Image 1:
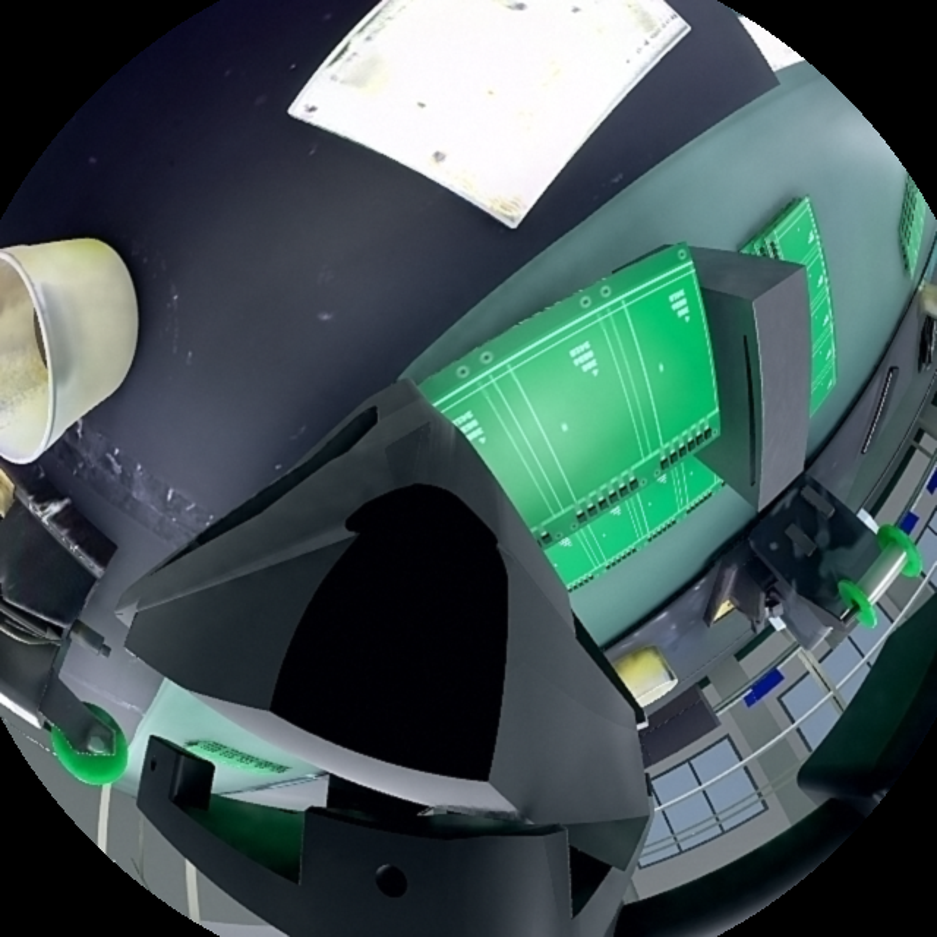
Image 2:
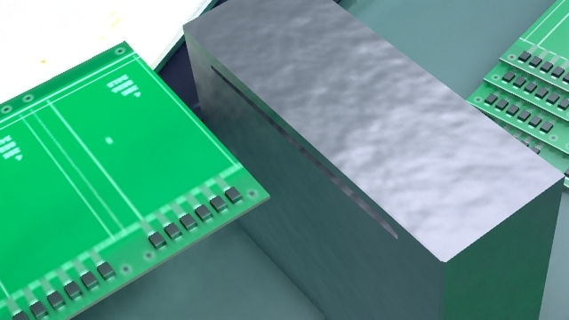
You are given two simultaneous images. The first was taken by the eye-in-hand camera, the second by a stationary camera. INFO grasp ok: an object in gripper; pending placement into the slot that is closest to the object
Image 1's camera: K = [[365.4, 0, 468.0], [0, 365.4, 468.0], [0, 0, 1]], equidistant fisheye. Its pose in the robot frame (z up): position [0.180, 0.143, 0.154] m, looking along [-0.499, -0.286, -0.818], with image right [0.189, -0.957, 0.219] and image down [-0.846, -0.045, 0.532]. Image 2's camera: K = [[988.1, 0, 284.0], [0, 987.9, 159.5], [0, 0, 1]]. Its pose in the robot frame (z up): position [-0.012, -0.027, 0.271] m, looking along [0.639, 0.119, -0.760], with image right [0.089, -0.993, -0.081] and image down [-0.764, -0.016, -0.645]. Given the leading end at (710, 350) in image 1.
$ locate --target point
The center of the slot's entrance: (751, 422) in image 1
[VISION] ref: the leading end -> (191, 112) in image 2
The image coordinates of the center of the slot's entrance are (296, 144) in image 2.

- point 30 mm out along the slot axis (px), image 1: (703, 461)
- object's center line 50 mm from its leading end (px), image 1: (603, 417)
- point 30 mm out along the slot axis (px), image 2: (203, 203)
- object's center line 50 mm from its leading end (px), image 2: (36, 198)
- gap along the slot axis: 11 mm
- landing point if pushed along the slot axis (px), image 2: (222, 94)
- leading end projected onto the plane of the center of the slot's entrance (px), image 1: (728, 337)
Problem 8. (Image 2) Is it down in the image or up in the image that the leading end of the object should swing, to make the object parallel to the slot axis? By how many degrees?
up, 2°
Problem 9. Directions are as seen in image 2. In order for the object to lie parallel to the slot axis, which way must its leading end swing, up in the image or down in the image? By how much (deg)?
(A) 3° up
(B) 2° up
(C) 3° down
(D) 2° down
B
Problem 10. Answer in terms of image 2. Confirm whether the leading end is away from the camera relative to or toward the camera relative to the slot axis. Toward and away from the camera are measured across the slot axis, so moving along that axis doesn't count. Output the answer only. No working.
away
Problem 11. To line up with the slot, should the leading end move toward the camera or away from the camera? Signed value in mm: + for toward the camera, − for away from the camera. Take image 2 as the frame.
+30
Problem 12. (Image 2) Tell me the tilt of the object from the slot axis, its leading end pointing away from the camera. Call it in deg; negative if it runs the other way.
-1
